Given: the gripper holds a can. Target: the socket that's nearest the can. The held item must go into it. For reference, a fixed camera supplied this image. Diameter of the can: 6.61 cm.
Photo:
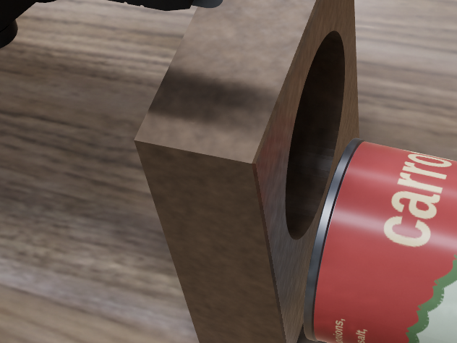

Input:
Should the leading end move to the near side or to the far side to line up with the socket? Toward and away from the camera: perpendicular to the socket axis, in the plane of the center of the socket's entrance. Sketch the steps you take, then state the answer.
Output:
Leading end at (333, 238), socket at (317, 136)
Gap along the axis ≈ 10.5 mm
Pushed straight in, it lands at (301, 231)
Its miss has a component of 3.6 px to the far side
Scale that way ≈ 0.65 px/mm
Offset = 3.6 / 0.65 = 5.5 mm
Answer: Near side
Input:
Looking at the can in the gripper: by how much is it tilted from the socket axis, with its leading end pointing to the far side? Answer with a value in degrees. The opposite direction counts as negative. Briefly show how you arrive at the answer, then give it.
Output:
If it were straight, the can would be seen about 80° from end-on
It's seen about 81° from end-on
Its rear end leans 81 - 80 = 1° to the far side, so its leading end points to the near side
Answer: -1
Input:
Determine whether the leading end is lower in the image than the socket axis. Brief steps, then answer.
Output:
Leading end at (333, 238), socket at (317, 136)
Gap along the axis ≈ 10.5 mm
Pushed straight in, it lands at (301, 231)
Its miss has a component of 96.4 px toward the bottom of the picture
Scale that way ≈ 3.11 px/mm
Offset = 96.4 / 3.11 = 31.0 mm
Answer: Yes
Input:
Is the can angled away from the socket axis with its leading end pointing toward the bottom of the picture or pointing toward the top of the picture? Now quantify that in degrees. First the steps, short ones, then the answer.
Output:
Leading end at (333, 238)
30 mm back along its center line: (425, 260)
If it were straight, that would be at (426, 258)
The difference has a component of 2.5 px toward the bottom of the picture
At about 3.2 px/mm, that's 2.5 / 3.2 = 0.8 mm
Its rear end leans asin(0.8 / 30) = 2° that way, so its leading end points toward the top of the picture
Answer: 2° up
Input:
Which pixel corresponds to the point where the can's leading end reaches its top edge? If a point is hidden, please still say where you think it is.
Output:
(356, 137)
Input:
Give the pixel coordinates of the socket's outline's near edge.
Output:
(293, 126)
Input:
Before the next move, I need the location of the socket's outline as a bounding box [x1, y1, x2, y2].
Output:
[285, 30, 344, 239]
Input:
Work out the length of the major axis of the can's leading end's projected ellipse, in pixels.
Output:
206
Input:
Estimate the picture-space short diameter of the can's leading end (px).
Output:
33
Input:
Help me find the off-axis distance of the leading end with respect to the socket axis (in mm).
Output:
31.5
